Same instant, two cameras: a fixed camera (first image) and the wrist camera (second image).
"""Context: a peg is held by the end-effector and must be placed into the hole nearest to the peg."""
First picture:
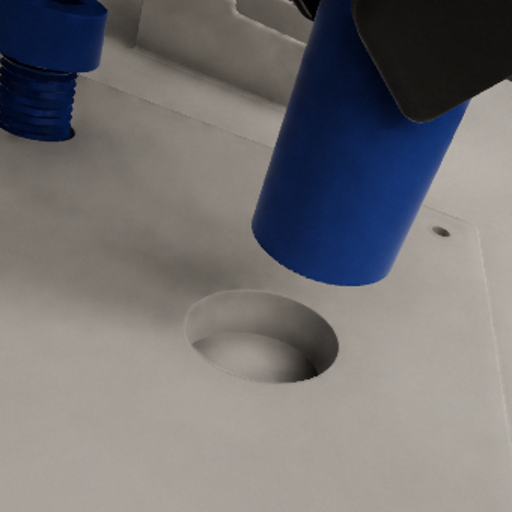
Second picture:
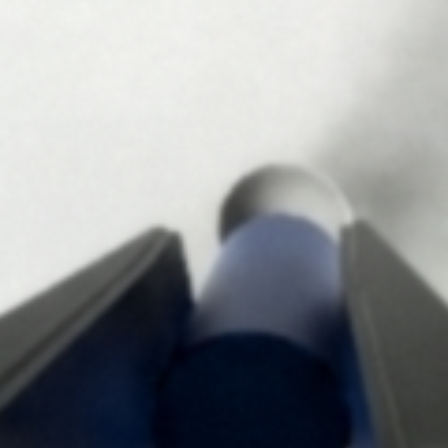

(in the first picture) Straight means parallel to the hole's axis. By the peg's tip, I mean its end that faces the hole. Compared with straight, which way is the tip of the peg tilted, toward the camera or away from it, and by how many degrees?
Away from the camera, 3.4°

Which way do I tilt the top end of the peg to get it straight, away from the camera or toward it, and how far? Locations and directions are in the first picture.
Away from the camera, 3.4 degrees

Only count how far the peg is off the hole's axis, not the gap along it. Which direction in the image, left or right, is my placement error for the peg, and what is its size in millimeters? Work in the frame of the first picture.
Right, 2.8 mm

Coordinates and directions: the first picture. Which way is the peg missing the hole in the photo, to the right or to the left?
It's missing it to the right.

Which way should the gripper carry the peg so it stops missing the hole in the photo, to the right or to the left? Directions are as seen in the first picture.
It should carry it to the left.

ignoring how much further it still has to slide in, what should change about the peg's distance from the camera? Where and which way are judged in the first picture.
make it closer
